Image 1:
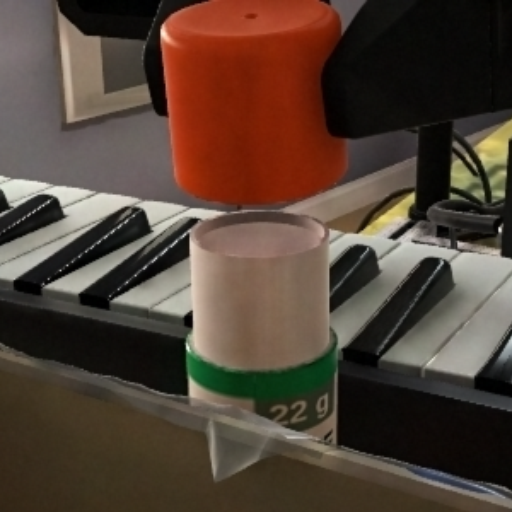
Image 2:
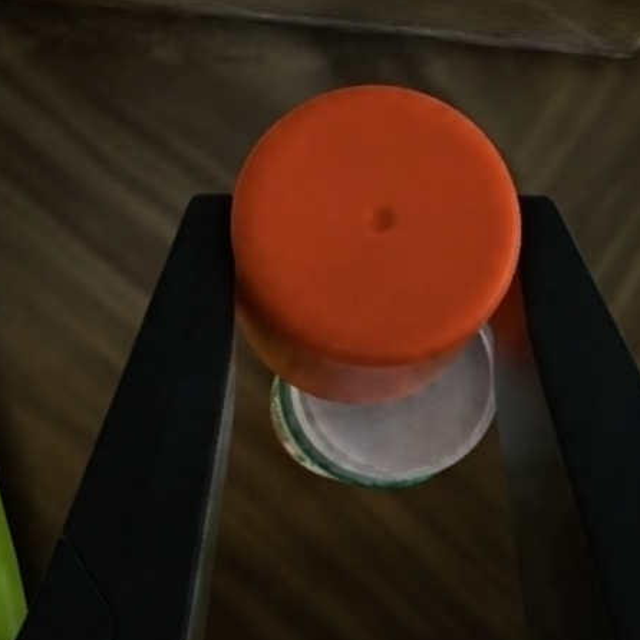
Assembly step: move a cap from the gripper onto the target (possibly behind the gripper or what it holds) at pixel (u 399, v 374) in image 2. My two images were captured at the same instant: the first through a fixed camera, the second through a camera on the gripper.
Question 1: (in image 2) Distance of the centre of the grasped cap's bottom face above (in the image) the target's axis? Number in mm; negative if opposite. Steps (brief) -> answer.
Leading end at x=358, y=279, target at x=399, y=374
Gap along the axis ≈ 13.7 mm
Pushed straight on, it lands at x=349, y=294
Its miss has a component of 80.2 px up in the image
Scale that way ≈ 8.98 px/mm
Offset = 80.2 / 8.98 = 8.9 mm
So: +8.9
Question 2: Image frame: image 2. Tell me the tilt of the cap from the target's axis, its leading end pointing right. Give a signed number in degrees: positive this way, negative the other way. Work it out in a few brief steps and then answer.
Leading end at x=358, y=279
20 mm back along its center line: x=375, y=227
If it were straight, that would be at x=376, y=251
The difference has a component of 0.4 px left
At about 11.28 px/mm, that's 0.4 / 11.28 = 0.0 mm
Its back end leans asin(0.0 / 20) = 0° that way
So: 0
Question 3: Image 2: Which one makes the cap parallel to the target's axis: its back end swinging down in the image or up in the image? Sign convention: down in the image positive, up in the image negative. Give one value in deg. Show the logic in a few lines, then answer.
Leading end at x=358, y=279
20 mm back along its center line: x=375, y=227
If it were straight, that would be at x=376, y=251
The difference has a component of 24.0 px up in the image
At about 11.2 px/mm, that's 24.0 / 11.2 = 2.1 mm
Its back end leans asin(2.1 / 20) = 6° that way, so its leading end points down in the image
So: +6
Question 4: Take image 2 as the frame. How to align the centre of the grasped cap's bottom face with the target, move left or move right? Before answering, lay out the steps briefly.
Leading end at x=358, y=279, target at x=399, y=374
Gap along the axis ≈ 13.7 mm
Pushed straight on, it lands at x=349, y=294
Its miss has a component of 50.3 px left
Scale that way ≈ 8.96 px/mm
Offset = 50.3 / 8.96 = 5.6 mm
So: right
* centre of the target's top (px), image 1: x=259, y=232
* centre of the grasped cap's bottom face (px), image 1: x=261, y=170
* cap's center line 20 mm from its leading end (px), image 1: x=251, y=38
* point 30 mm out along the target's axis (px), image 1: x=255, y=47
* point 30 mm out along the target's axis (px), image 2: x=434, y=356
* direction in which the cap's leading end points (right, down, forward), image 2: [-0.07, 0.26, 0.96]
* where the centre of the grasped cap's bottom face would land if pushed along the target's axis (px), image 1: x=263, y=255
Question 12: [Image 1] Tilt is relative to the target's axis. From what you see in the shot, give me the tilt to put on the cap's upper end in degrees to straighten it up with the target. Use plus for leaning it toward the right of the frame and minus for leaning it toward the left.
3°
